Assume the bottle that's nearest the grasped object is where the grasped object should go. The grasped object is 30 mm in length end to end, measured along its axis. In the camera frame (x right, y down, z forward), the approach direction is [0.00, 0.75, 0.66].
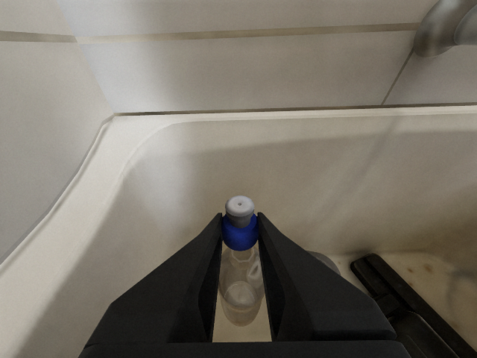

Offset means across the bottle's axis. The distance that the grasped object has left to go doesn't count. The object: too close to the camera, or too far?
Too close
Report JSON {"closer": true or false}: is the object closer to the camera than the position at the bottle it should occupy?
{"closer": true}
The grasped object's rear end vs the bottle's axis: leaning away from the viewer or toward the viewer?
away
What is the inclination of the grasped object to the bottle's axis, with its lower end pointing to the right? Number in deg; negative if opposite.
+1
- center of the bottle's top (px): [242, 250]
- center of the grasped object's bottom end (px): [240, 234]
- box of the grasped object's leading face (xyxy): [222, 219, 258, 251]
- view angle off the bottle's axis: 25°
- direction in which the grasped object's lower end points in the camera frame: [0.02, 0.82, 0.57]
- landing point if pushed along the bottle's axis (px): [239, 252]
